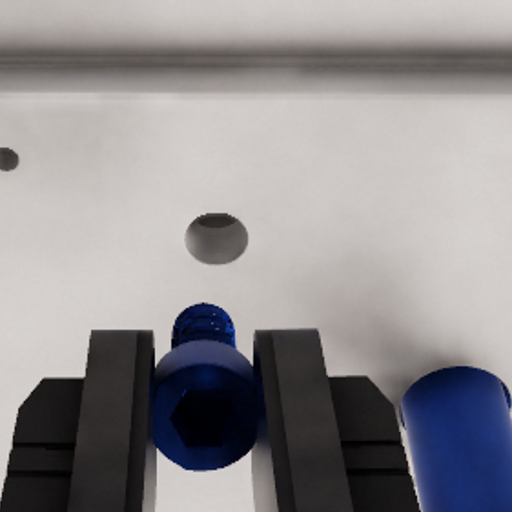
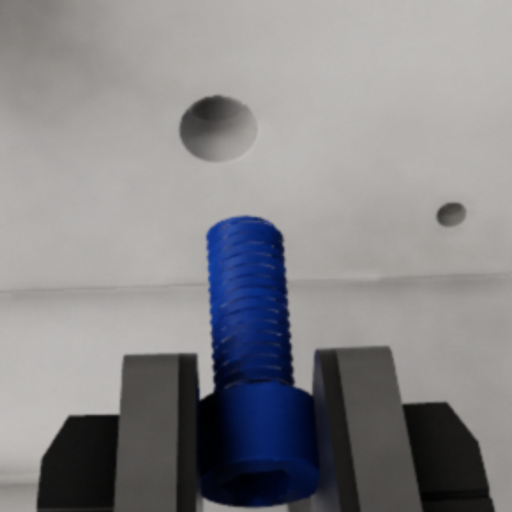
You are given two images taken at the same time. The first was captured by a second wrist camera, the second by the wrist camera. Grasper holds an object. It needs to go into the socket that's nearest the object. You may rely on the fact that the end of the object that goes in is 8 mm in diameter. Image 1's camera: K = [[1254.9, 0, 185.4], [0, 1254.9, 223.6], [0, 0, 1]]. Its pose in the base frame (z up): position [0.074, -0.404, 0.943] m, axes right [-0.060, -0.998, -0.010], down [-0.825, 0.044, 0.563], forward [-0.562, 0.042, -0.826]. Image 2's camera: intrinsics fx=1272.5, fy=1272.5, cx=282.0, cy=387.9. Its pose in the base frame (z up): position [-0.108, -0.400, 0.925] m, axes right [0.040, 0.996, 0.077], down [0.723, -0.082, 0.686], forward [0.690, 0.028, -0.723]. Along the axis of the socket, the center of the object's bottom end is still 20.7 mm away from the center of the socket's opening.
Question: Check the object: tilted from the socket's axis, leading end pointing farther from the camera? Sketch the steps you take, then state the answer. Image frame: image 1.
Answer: Leading end at (203, 332)
20 mm back along its center line: (204, 390)
If it were straight, that would be at (203, 441)
The difference has a component of 44.5 px closer to the camera
At about 6.47 px/mm, that's 44.5 / 6.47 = 6.9 mm
Its back end leans asin(6.9 / 20) = 20° that way, so its leading end points farther from the camera
Answer: yes
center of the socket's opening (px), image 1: (216, 239)
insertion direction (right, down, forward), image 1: [0.01, -0.56, 0.83]
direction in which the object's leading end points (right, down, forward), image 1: [0.01, -0.25, 0.97]
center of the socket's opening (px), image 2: (218, 130)
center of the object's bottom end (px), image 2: (244, 236)
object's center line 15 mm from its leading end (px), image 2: (252, 362)
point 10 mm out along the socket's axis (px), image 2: (222, 179)
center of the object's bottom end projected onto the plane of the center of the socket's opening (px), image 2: (234, 130)
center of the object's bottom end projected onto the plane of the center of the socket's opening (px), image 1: (203, 239)
